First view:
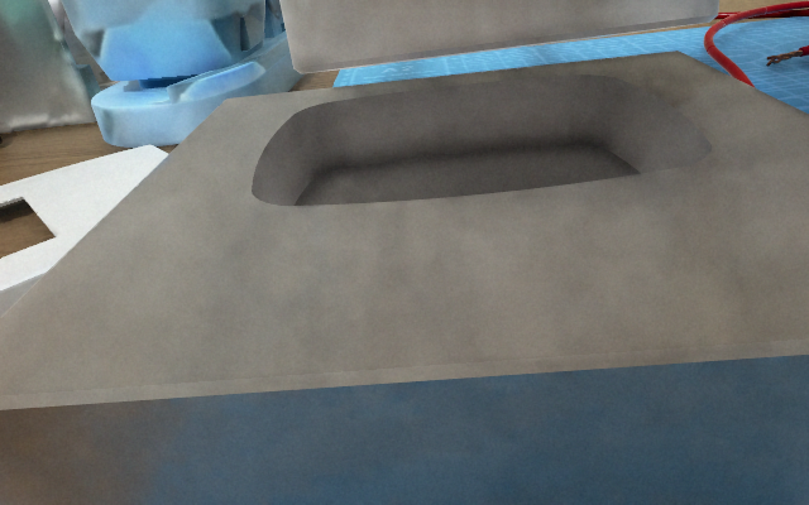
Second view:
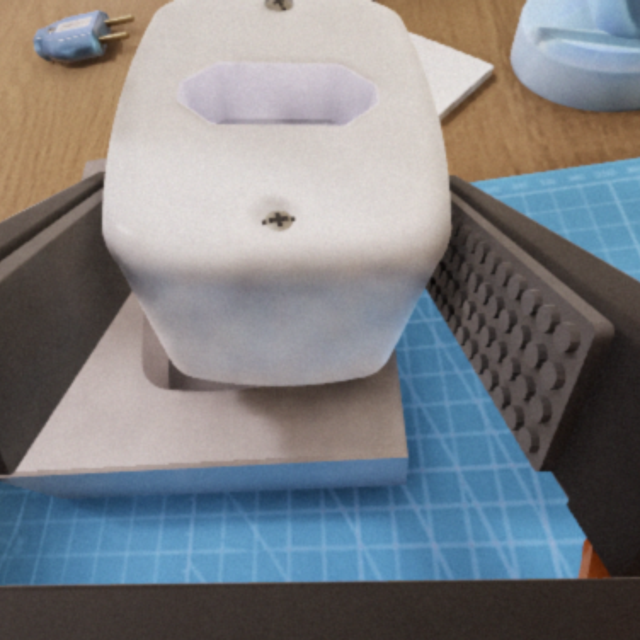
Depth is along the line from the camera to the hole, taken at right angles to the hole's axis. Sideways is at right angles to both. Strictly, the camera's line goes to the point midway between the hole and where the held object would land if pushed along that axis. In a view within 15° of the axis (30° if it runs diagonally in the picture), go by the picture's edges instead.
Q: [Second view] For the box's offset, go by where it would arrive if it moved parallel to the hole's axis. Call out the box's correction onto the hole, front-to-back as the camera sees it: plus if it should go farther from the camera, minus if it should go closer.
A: +11 mm
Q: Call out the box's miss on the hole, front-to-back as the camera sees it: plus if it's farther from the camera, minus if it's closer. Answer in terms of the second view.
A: -11 mm
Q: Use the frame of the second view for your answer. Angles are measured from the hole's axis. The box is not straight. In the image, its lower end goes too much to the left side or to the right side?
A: left
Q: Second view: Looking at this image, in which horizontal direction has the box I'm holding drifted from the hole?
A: To the right.
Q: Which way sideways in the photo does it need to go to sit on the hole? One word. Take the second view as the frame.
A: left
